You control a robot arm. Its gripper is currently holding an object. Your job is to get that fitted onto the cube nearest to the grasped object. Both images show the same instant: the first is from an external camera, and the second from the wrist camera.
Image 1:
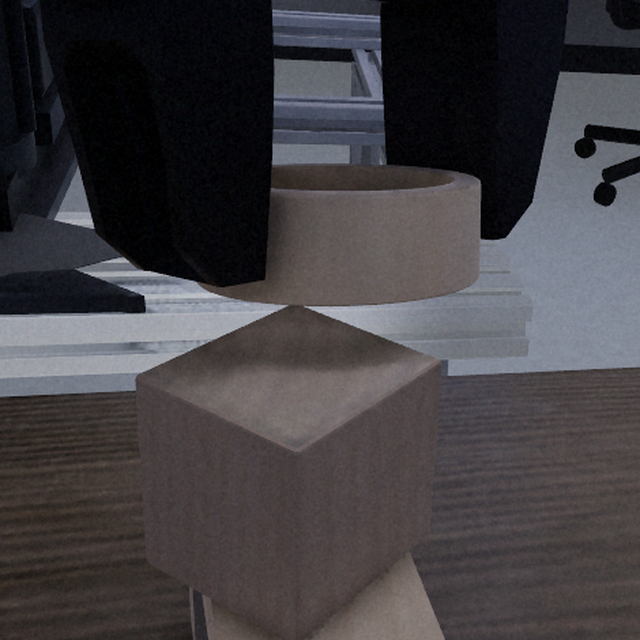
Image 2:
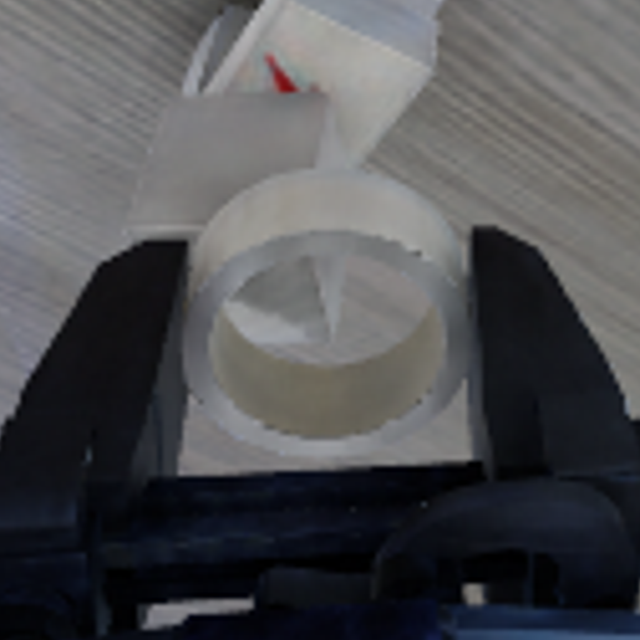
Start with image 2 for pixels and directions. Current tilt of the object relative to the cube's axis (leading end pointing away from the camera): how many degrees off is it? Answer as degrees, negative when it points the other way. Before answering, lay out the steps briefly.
If it were straight, the object would be seen about 50° from end-on
It's seen about 38° from end-on
Its tail end leans 50 - 38 = 12° closer to the camera, so its leading end points farther from the camera
So: 12

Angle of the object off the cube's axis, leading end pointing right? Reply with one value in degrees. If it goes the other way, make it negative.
-5

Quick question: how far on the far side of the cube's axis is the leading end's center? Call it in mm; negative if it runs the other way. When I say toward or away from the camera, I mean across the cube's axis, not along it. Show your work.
Image 2: leading end at [328, 280], cube at [231, 290]
Image 1: leading end at [342, 275], cube at [295, 365]
Let g be the gap along the axis, d the offset away from image 2's camera, and s the offset to the right in image 2
s ≈ 14.6 mm
In image 2 it looks -4.3 mm out along the axis: 0.78 g + 0.62 d - 0.03 s = -4.3
In image 1 it looks 13.5 mm out along the axis: 0.86 g - 0.44 d + 0.24 s = 13.5
Solving: g = 5.1 mm, d = -12.7 mm
So: -12.7

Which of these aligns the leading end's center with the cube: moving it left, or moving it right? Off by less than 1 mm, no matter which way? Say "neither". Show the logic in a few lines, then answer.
Leading end at [328, 280], cube at [231, 290]
Gap along the axis ≈ 5.2 mm
Pushed straight on, it lands at [332, 254]
Its miss has a component of 91.9 px right
Scale that way ≈ 6.3 px/mm
Offset = 91.9 / 6.3 = 14.6 mm
So: Left
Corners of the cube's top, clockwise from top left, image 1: [132, 372], [295, 298], [445, 359], [295, 453]
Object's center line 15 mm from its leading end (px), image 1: [341, 177]
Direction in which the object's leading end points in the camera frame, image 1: [-0.03, 0.98, 0.19]
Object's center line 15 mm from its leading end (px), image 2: [328, 349]
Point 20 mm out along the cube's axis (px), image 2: [205, 398]
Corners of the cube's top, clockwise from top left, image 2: [120, 230], [308, 225], [335, 346], [161, 350]
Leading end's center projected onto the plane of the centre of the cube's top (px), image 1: [341, 305]

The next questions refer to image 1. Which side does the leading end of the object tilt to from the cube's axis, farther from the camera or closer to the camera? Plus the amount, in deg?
Closer, 13°

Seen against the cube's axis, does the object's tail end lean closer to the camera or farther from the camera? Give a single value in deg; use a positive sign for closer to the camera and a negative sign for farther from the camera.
-13

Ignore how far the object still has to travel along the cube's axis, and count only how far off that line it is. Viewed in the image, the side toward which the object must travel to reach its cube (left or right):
Left
